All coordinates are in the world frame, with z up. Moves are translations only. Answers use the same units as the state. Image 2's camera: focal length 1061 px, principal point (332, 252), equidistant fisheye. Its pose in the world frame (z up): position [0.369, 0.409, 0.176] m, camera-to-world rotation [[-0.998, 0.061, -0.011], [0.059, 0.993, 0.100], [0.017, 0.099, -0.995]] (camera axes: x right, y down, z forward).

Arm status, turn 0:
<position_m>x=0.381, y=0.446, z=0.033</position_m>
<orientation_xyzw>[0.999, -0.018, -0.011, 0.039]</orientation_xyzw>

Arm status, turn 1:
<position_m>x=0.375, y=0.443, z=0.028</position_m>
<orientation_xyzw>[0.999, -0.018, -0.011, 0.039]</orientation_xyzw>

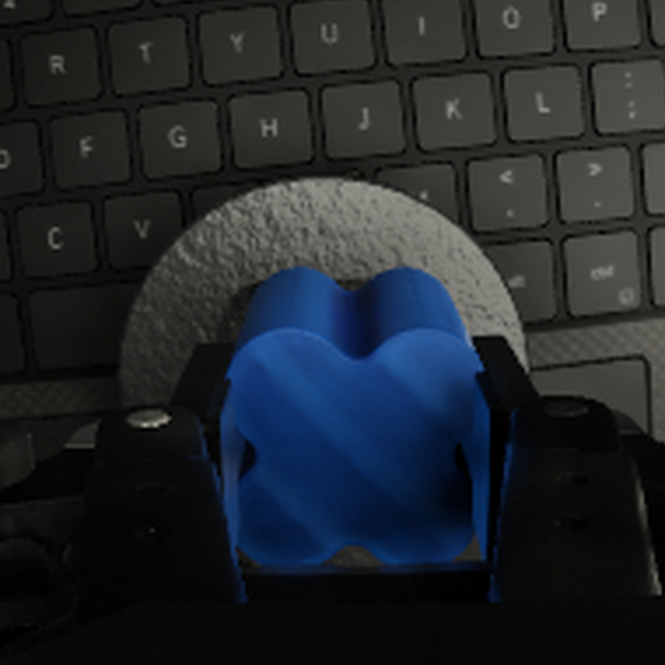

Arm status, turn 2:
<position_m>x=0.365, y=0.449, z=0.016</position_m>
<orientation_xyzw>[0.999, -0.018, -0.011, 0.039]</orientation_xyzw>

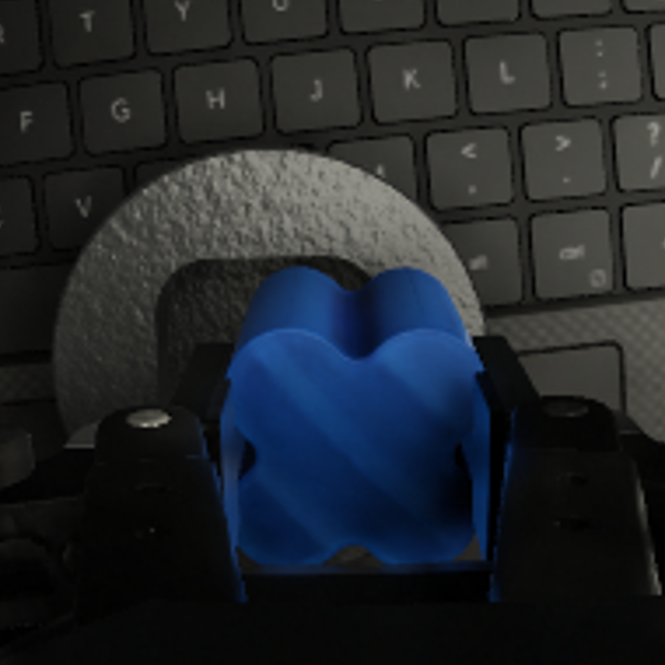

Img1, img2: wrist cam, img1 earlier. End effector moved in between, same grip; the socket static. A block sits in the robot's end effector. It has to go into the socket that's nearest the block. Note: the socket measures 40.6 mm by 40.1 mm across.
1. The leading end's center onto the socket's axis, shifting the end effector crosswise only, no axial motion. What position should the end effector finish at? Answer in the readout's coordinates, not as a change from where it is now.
x=0.379, y=0.449, z=0.016
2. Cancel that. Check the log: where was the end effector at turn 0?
x=0.381, y=0.446, z=0.033
